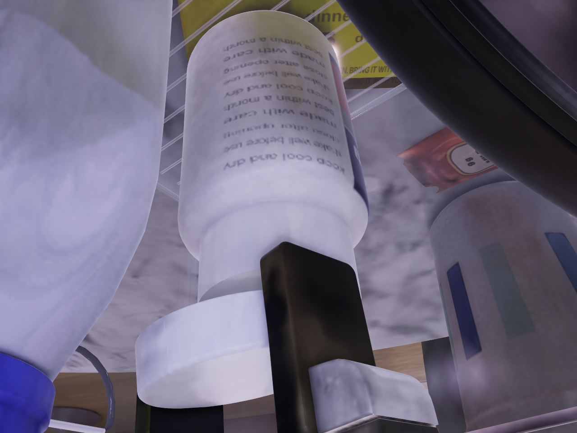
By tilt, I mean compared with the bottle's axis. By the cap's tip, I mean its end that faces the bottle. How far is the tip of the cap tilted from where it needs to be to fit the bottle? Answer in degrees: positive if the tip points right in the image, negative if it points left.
-8°
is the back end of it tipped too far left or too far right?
right
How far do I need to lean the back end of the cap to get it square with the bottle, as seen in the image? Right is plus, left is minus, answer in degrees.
-8°
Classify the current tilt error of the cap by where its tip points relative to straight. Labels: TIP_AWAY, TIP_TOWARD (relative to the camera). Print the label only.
TIP_TOWARD
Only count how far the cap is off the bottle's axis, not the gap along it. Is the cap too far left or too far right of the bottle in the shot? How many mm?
Left, 10.3 mm
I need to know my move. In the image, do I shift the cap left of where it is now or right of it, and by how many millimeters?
Right of it, 10.3 mm
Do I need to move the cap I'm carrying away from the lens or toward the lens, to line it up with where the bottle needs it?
I need to move it away from the lens.
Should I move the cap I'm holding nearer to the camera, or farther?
I should move it farther.
